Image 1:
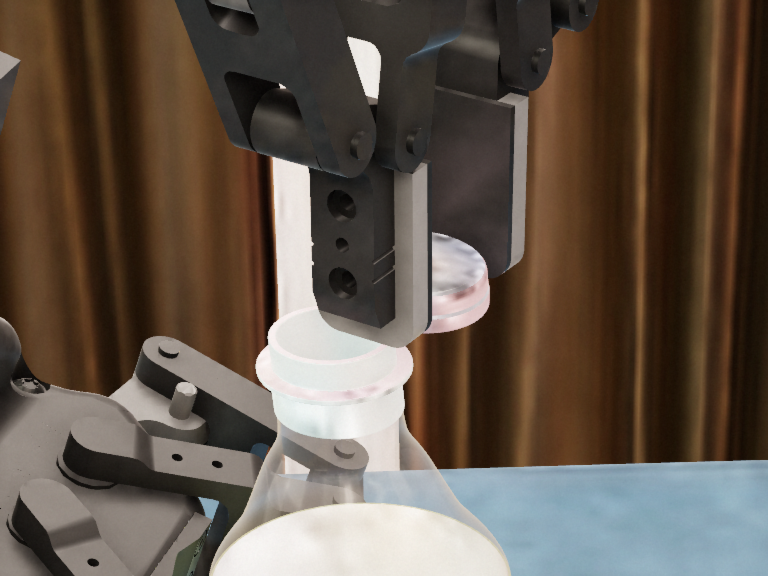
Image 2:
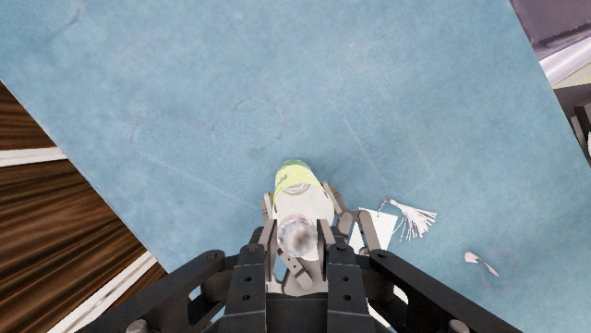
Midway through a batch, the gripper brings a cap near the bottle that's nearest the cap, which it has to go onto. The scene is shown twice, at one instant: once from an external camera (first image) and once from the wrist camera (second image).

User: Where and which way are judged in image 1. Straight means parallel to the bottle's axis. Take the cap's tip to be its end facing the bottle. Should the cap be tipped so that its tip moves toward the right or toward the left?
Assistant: Its tip should move toward the right.
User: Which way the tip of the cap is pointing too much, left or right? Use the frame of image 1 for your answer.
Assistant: It points too much to the left.
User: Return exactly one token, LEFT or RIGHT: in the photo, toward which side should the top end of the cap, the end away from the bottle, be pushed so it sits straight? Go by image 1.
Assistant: LEFT
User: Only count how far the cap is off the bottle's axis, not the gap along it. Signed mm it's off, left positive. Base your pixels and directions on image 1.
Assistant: -17.0 mm
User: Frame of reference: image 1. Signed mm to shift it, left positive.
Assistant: 17.0 mm
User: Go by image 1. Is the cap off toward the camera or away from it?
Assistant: away
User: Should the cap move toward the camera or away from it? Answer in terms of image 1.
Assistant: toward
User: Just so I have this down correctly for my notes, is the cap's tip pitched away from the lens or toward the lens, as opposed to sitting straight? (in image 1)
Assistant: Away
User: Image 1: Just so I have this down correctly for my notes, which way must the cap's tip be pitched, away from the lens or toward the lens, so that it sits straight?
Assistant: Toward
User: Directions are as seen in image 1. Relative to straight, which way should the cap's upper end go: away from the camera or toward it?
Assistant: Its upper end should go away from the camera.
